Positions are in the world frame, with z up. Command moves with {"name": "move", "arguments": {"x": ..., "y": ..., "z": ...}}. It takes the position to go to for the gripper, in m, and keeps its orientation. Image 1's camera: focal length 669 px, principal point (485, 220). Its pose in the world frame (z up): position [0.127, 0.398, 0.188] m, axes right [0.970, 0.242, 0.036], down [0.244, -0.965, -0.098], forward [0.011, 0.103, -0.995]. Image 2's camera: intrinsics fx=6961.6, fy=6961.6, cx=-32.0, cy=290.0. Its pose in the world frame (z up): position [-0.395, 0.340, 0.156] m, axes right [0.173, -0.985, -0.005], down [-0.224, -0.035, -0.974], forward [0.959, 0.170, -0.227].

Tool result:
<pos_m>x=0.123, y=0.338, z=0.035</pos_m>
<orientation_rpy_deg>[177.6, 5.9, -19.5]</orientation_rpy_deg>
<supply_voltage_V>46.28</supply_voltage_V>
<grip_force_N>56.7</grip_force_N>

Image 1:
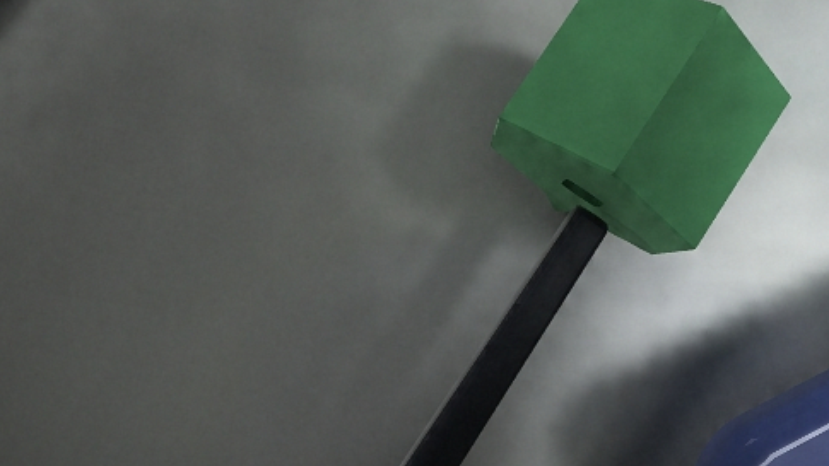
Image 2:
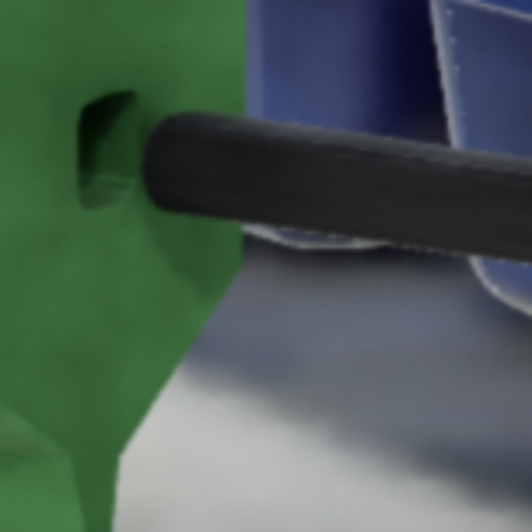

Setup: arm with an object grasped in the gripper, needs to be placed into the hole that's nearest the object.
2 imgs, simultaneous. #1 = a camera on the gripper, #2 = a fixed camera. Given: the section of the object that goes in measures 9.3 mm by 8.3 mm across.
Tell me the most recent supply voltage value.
46.28 V
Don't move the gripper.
{"name": "move", "arguments": {"x": 0.123, "y": 0.338, "z": 0.035}}
